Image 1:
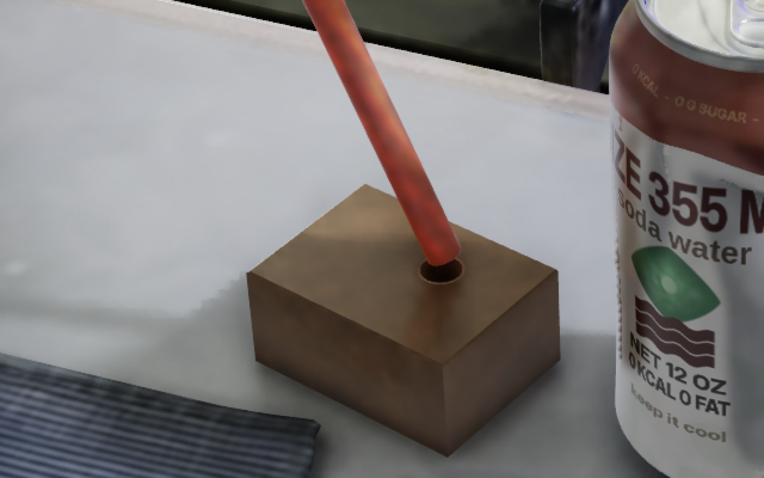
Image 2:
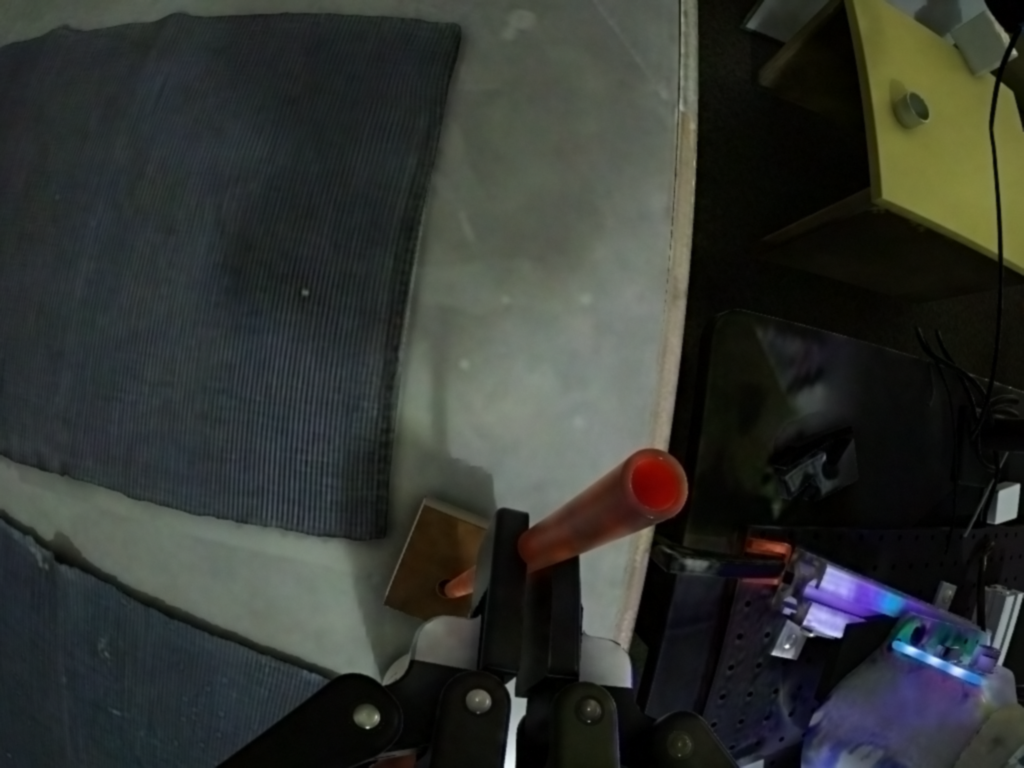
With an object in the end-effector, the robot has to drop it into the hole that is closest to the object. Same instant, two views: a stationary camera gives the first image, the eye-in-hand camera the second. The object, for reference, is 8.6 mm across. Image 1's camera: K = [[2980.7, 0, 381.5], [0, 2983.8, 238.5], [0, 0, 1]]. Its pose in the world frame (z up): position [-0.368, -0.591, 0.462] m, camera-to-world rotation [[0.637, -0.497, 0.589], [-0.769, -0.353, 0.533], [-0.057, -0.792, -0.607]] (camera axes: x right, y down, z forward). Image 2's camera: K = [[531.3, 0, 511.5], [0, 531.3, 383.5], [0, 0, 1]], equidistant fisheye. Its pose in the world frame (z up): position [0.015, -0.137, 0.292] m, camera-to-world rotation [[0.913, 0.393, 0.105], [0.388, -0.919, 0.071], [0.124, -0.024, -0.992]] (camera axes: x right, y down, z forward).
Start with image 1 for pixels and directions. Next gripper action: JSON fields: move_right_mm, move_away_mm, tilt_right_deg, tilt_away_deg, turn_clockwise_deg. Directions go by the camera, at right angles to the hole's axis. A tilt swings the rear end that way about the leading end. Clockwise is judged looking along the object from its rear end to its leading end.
{"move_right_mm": -1.2, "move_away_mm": -2.7, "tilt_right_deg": 20, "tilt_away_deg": -13, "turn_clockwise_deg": 0}
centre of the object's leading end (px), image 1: x=445, y=256
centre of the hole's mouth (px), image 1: x=441, y=269
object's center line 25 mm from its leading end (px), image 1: x=403, y=167
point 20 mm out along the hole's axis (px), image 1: x=437, y=201
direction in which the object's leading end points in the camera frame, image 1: [0.40, 0.83, 0.38]
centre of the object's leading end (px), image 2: x=452, y=589
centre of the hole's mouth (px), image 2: x=447, y=588
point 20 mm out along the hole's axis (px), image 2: x=447, y=602
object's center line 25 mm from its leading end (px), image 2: x=458, y=587
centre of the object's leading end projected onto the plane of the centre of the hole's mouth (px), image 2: x=452, y=588
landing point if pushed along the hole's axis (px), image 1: x=445, y=262
